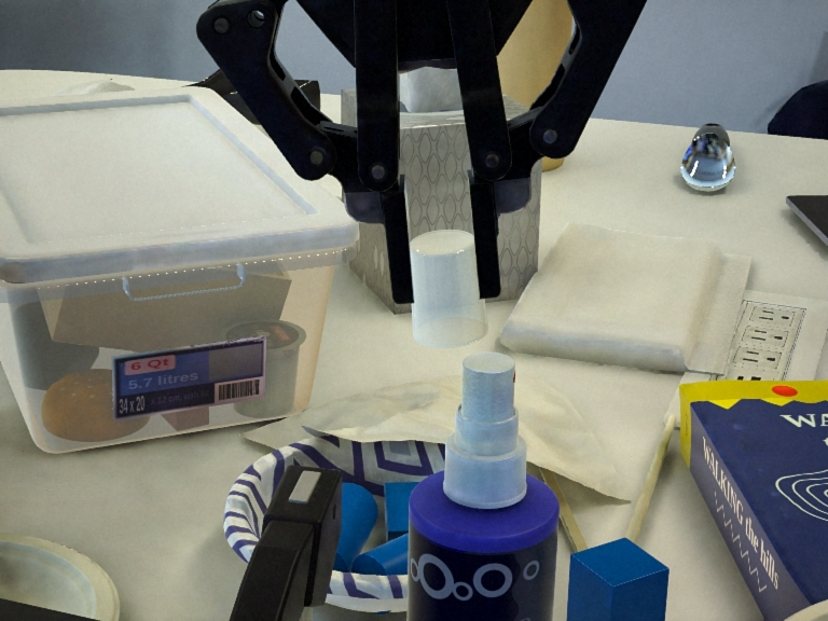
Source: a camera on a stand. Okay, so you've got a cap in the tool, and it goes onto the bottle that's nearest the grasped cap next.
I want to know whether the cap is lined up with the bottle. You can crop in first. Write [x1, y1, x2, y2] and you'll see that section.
[330, 230, 560, 460]
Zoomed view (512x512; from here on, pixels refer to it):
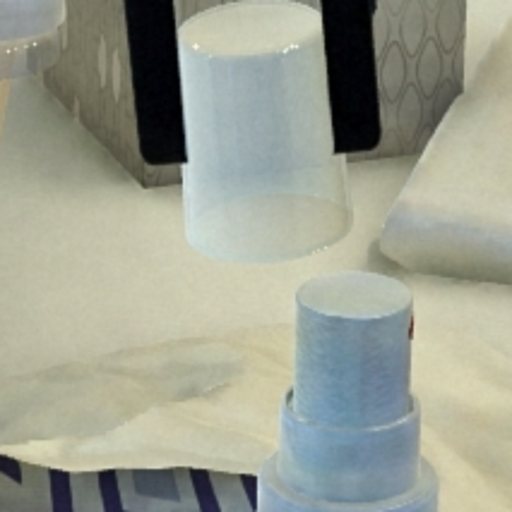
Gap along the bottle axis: 10.5 mm
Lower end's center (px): (269, 226)
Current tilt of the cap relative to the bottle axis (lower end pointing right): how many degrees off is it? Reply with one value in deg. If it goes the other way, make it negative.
+7
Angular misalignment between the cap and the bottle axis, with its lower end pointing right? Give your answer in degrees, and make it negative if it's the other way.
+7
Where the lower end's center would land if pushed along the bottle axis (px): (267, 293)
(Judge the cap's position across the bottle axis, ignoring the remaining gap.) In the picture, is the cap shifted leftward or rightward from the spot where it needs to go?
It's shifted leftward.
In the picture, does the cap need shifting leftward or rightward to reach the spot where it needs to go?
It needs shifting rightward.
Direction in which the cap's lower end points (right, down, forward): [0.10, 0.91, 0.41]
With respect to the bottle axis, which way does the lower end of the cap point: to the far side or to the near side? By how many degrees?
3° to the far side
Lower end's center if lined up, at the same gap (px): (357, 226)
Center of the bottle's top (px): (354, 292)
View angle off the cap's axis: 65°
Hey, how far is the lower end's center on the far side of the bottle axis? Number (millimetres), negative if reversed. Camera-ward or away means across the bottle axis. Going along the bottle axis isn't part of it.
-1.3
